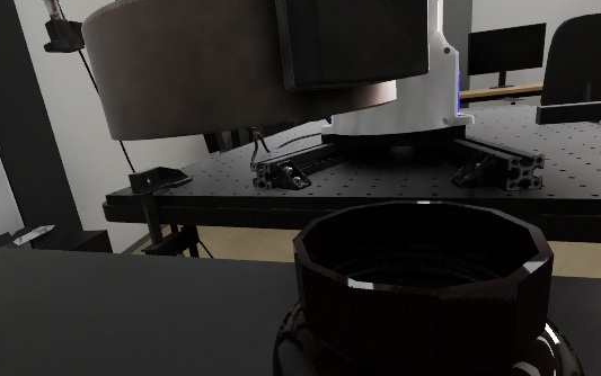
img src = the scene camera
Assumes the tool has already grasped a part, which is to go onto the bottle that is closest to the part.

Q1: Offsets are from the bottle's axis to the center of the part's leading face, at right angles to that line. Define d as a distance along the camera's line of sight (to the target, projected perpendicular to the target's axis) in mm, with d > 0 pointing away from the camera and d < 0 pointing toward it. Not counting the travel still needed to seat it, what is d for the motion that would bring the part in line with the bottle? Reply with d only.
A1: -3.0

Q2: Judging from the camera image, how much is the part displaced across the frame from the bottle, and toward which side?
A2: 29.1 mm toward the left

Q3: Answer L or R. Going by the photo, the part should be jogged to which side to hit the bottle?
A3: R

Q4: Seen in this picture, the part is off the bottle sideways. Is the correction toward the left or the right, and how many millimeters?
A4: Toward the right, 29.1 mm
